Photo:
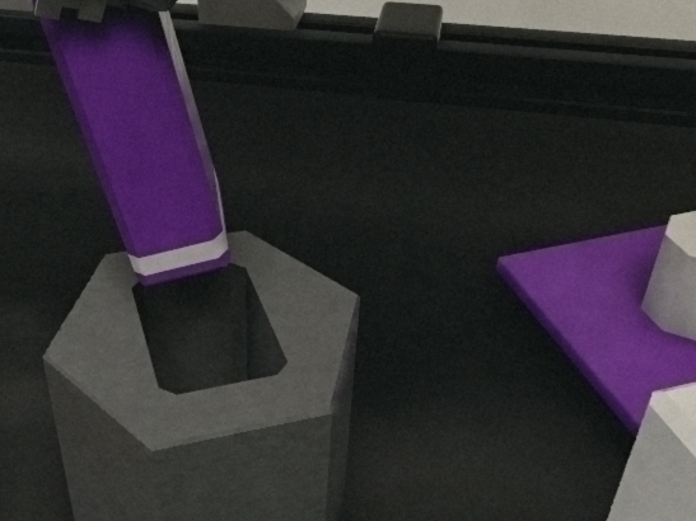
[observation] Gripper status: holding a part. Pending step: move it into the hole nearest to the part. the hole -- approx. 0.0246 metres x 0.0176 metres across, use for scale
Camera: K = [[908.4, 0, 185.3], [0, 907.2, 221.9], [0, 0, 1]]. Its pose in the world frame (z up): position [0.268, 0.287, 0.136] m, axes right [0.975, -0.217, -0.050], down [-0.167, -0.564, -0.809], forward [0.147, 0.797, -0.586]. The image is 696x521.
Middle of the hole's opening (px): (205, 323)
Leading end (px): (183, 240)
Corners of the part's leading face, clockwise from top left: (139, 212), (221, 191), (234, 272), (140, 294)
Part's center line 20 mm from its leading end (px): (144, 121)
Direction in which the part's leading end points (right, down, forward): [0.25, 0.79, 0.56]
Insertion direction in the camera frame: [0.05, 0.81, 0.59]
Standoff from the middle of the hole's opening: 8 mm
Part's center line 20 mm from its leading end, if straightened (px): (175, 118)
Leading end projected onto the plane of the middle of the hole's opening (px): (186, 284)

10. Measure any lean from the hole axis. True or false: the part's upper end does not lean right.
true

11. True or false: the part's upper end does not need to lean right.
false

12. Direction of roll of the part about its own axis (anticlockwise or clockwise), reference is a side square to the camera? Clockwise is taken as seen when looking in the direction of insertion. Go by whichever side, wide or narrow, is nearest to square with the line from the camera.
Clockwise

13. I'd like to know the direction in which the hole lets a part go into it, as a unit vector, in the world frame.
[0.00, 0.00, -1.00]

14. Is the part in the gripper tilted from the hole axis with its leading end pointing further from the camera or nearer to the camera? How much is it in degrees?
1° nearer

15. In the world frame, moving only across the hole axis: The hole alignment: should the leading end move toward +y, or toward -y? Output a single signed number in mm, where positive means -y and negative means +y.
9

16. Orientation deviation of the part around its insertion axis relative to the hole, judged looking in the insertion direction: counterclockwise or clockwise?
clockwise

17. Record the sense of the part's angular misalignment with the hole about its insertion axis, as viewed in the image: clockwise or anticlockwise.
clockwise

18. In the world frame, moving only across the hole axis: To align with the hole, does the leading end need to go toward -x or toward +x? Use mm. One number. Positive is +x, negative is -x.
1

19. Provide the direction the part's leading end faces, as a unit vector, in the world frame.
[0.20, -0.05, -0.98]

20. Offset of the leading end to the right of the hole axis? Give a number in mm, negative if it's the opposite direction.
-2

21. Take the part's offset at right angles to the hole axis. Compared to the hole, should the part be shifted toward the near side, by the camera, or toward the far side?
Toward the near side, 9 mm.

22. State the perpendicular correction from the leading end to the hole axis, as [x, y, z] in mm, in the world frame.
[0.7, -9.1, 0.0]
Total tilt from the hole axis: 12°
